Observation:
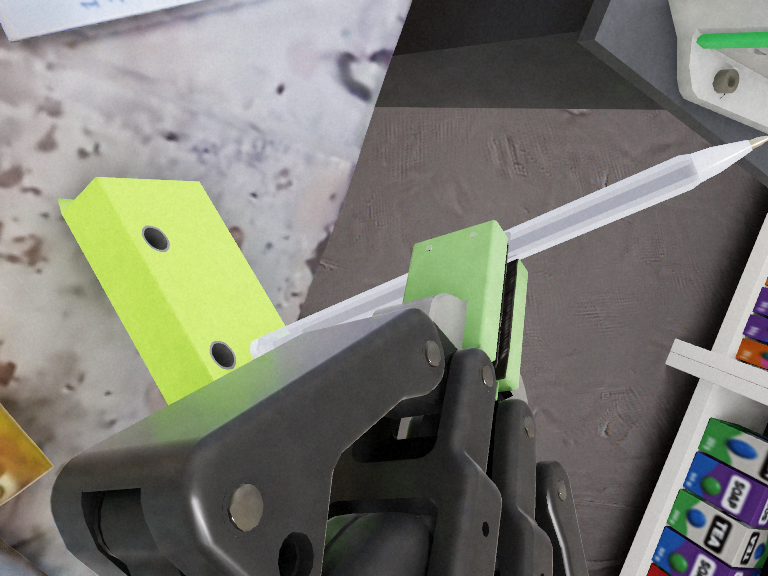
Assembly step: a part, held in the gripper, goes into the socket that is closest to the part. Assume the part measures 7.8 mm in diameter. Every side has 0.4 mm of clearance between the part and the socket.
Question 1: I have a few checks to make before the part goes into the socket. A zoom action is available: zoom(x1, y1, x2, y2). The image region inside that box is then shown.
zoom(190, 290, 370, 470)
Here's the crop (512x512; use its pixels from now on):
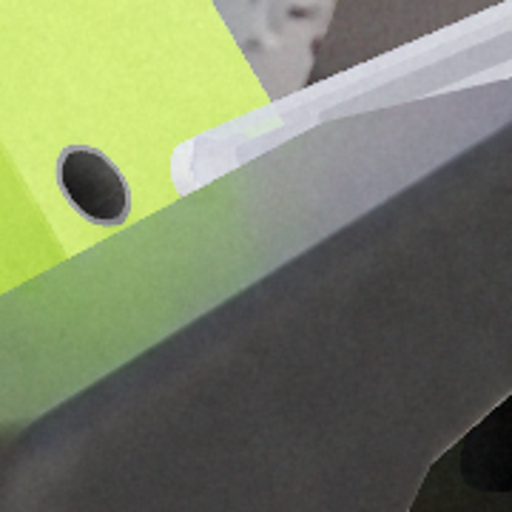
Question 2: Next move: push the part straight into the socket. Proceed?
No. Swing the part's tail end 10.9 degrees toward the top of the picture, pivoting on its leading end. Move the part 5.7 mm toward the top of the picture and 3.7 mm to the far side. Then slide it straight in.
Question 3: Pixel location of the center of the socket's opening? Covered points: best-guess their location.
(94,185)
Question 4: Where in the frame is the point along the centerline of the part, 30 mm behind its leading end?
(424,80)
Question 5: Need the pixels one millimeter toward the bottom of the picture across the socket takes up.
9.2
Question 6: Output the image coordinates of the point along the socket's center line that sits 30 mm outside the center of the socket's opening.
(282,42)
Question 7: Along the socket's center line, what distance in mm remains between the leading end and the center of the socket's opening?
13.6 mm
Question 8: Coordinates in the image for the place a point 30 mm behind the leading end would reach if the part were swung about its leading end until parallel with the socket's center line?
(396,28)
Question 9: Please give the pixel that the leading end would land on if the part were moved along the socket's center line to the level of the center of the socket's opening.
(108,240)
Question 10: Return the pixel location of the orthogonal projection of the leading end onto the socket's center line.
(176,122)
